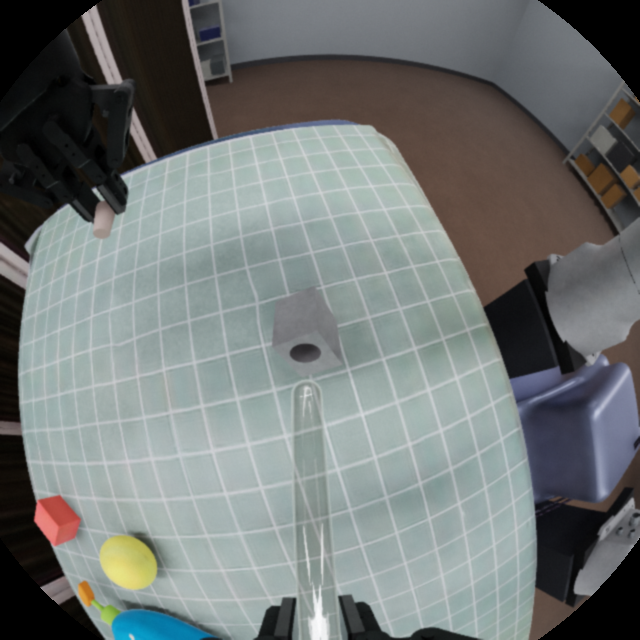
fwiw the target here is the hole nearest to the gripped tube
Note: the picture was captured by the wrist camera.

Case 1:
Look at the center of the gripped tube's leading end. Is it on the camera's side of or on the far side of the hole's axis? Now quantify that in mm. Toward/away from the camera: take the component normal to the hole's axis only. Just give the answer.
far side, 2.2 mm
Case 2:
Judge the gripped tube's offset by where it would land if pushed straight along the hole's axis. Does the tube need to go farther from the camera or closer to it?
Closer to the camera, by 2.2 mm.
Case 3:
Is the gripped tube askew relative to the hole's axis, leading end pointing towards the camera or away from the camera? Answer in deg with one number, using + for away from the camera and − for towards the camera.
0
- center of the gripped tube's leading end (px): [306, 381]
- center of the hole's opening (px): [305, 353]
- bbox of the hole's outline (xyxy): [289, 343, 320, 362]
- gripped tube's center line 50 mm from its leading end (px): [309, 458]
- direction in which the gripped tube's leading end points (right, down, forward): [-0.06, -0.71, 0.71]
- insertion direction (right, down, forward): [-0.06, -0.71, 0.70]
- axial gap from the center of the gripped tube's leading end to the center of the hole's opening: 21.1 mm
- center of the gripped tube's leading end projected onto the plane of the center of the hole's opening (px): [305, 355]
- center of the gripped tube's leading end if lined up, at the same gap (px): [306, 380]
